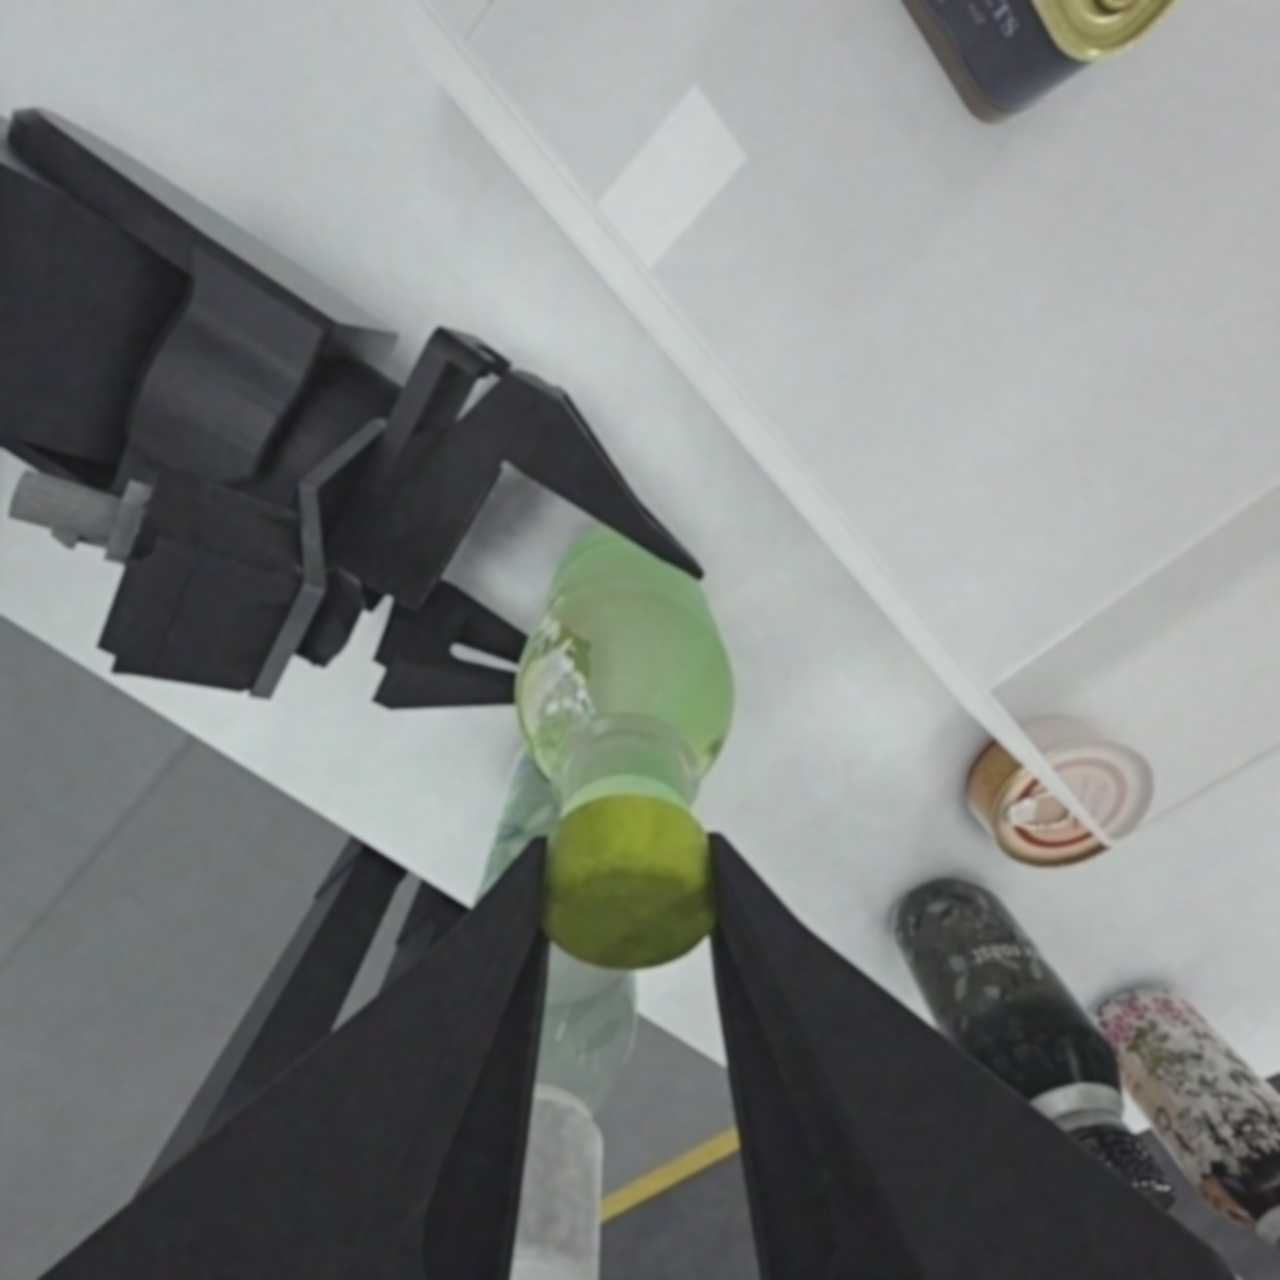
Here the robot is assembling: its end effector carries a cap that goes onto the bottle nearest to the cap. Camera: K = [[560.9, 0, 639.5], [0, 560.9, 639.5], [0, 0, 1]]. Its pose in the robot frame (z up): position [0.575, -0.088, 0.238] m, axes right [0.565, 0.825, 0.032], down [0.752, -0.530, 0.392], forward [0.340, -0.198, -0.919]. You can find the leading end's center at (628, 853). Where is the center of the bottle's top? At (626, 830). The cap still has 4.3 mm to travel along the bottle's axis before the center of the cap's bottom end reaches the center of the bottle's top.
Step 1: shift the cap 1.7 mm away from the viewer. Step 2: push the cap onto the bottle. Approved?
Not yet. That move goes the wrong way. Swing the cap's rear end 6° toward the viewer, pivoting on its leading end. Shift the cap 1.7 mm toward the viewer. Then slide it straight on.

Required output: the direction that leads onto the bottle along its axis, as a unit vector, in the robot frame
[0.00, 0.00, -1.00]

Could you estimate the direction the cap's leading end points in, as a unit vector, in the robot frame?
[-0.08, 0.07, -0.99]

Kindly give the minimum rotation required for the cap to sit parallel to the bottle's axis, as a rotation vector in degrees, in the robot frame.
[-4, -4, 0]

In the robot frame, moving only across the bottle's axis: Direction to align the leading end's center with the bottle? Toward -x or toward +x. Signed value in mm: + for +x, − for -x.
-1.6

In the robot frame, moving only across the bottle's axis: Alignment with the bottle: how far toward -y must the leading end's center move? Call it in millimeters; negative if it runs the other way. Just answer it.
-0.7

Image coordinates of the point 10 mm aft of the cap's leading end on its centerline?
(628, 901)

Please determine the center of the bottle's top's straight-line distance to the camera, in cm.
11.4 cm

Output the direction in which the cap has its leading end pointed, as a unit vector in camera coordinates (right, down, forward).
[-0.02, -0.49, 0.87]

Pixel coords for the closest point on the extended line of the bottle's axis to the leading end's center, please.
(626, 846)

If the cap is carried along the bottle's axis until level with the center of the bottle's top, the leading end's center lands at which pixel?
(628, 837)

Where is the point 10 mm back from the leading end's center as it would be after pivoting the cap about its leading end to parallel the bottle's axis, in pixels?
(629, 897)
